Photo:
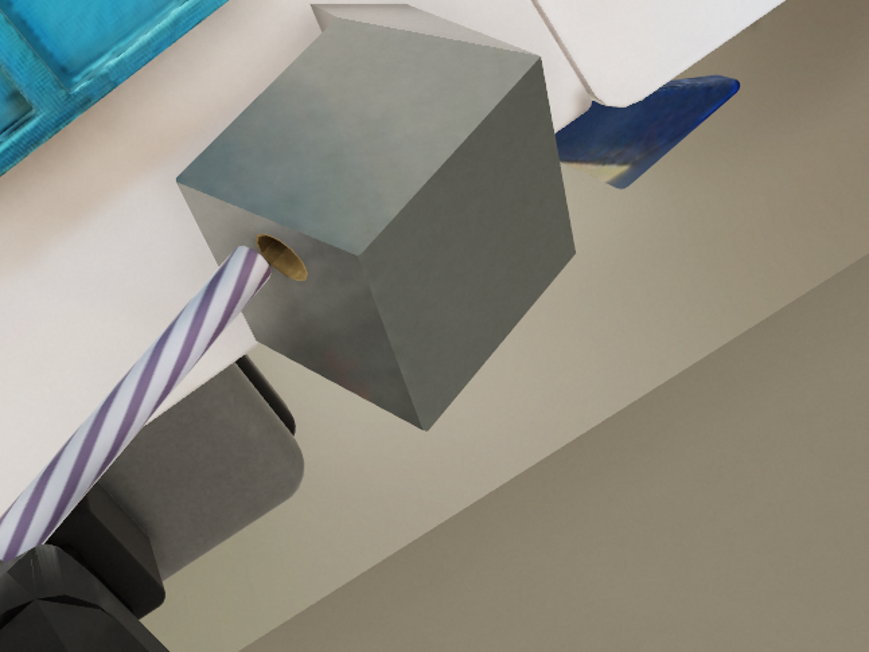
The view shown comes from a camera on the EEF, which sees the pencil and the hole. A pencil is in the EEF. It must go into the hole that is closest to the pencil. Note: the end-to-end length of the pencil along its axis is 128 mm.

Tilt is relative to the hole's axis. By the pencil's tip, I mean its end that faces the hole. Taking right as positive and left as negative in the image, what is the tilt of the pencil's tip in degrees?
-2°
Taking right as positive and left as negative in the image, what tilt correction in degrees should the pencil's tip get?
2°
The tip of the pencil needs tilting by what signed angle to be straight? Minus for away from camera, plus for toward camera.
+3°
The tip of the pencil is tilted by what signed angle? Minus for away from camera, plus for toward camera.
-3°
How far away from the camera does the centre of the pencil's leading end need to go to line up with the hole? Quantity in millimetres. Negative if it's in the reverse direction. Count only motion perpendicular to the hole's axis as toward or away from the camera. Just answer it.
-3
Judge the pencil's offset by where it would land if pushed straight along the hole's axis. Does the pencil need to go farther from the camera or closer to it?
Closer to the camera, by 3 mm.
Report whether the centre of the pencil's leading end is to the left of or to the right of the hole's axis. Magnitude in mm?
3 mm left
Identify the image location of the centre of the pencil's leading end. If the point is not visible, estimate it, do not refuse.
(254, 260)
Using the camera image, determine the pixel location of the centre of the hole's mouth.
(281, 257)
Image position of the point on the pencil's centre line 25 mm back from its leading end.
(162, 367)
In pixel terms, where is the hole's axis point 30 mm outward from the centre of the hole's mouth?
(160, 385)
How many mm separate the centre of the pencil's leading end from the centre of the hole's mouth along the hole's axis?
2 mm
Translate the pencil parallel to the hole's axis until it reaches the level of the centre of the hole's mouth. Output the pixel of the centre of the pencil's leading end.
(263, 251)
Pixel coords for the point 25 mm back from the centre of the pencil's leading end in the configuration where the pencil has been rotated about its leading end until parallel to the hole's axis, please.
(155, 364)
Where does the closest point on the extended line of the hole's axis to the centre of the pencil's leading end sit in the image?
(272, 266)
